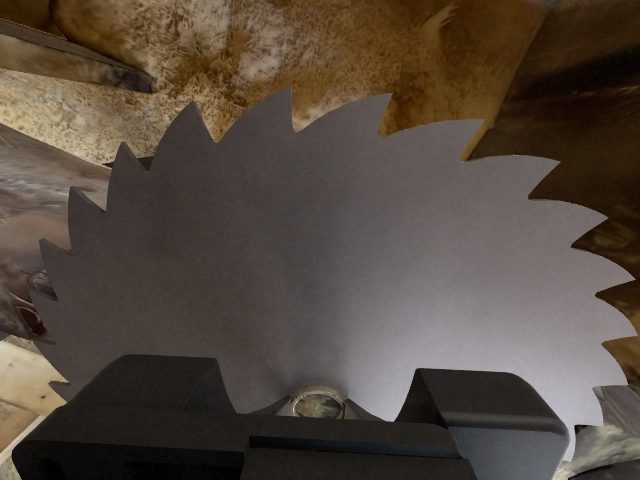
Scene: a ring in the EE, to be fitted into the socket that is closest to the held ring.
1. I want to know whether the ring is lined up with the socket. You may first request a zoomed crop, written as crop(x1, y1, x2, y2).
crop(270, 360, 370, 460)
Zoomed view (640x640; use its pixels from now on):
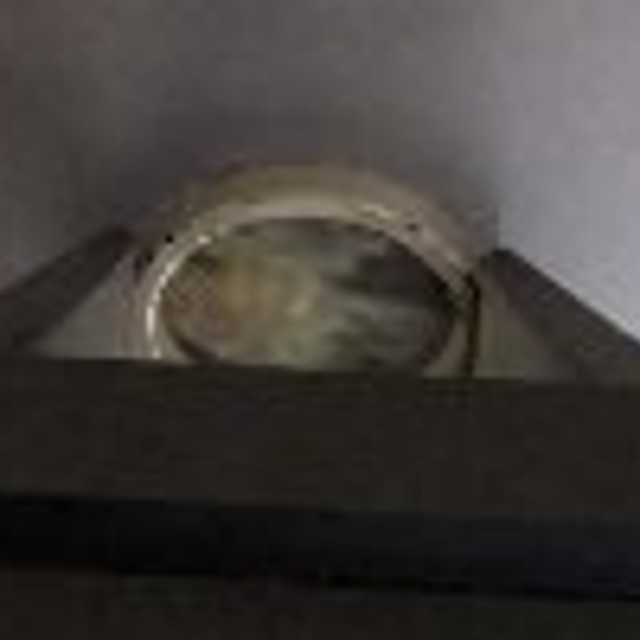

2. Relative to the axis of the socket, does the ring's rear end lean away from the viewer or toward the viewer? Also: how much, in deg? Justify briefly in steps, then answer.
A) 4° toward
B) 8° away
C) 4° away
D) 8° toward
If it were straight, the ring would be seen about 55° from end-on
It's seen about 51° from end-on
Its rear end leans 55 - 51 = 4° toward the viewer, so its leading end points away from the viewer
Final answer: A

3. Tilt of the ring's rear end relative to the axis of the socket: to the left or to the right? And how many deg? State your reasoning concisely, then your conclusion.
Leading end at (307, 298)
10 mm back along its center line: (302, 415)
If it were straight, that would be at (301, 420)
The difference has a component of 0.9 px to the right
At about 12.62 px/mm, that's 0.9 / 12.62 = 0.1 mm
Its rear end leans asin(0.1 / 10) = 1° that way, so its leading end points to the left
Final answer: right, 1°

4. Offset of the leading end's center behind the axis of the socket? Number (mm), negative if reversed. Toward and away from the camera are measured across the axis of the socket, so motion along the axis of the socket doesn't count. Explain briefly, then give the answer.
Leading end at (307, 298), socket at (304, 286)
Gap along the axis ≈ 2.3 mm
Pushed straight in, it lands at (309, 272)
Its miss has a component of 13.8 px toward the viewer
Scale that way ≈ 7.84 px/mm
Offset = 13.8 / 7.84 = 1.8 mm
Final answer: -1.8

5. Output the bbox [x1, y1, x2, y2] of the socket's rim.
[129, 161, 481, 400]

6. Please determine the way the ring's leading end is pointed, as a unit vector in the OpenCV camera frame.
[0.04, -0.33, 0.94]

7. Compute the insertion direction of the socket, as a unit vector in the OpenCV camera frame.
[0.05, -0.39, 0.92]

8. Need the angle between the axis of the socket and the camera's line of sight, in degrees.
55°
